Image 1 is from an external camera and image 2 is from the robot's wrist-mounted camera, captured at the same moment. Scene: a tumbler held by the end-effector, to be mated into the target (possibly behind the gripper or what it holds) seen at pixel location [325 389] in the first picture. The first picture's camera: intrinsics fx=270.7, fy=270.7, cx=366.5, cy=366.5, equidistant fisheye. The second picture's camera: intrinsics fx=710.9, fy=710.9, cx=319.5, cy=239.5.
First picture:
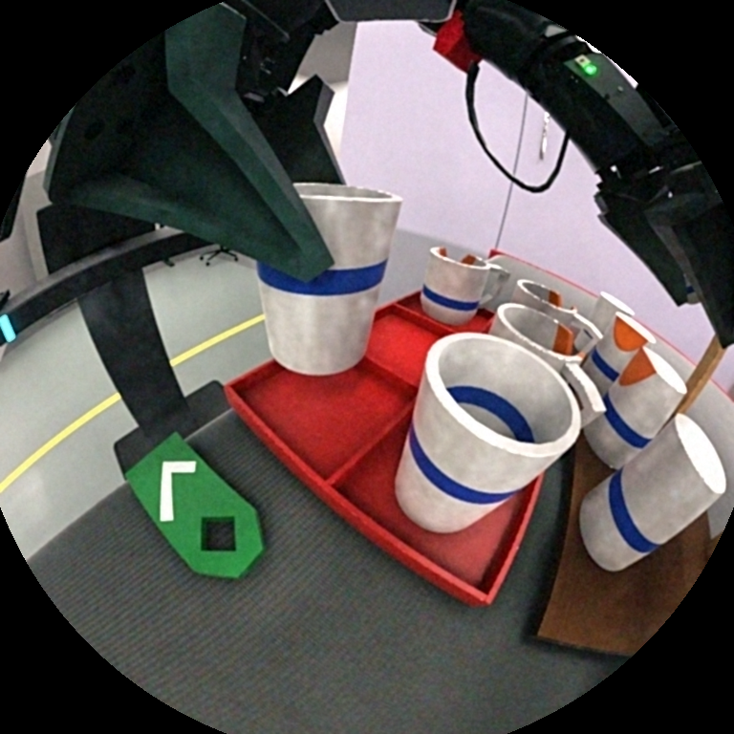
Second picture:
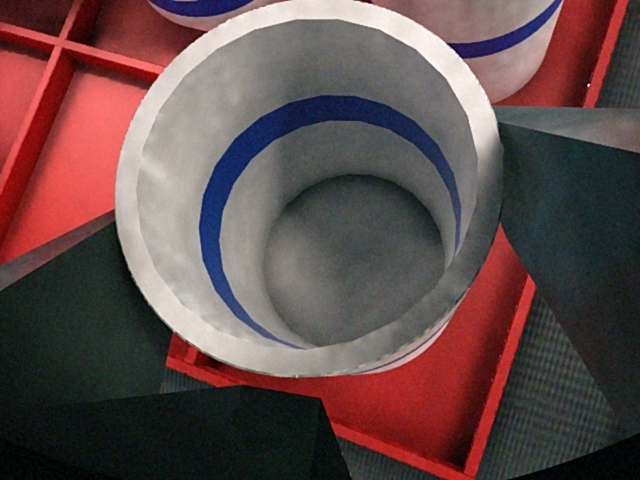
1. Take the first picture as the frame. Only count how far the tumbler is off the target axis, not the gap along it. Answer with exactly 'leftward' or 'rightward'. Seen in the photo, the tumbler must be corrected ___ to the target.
rightward
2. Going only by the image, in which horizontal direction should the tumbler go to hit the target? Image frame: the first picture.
Rightward
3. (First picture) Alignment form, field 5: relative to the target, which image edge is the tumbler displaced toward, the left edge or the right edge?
Left edge
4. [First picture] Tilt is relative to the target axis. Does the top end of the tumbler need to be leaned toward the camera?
No
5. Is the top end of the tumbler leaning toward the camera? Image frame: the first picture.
Yes
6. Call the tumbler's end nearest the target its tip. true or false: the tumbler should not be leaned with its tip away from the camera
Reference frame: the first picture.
true
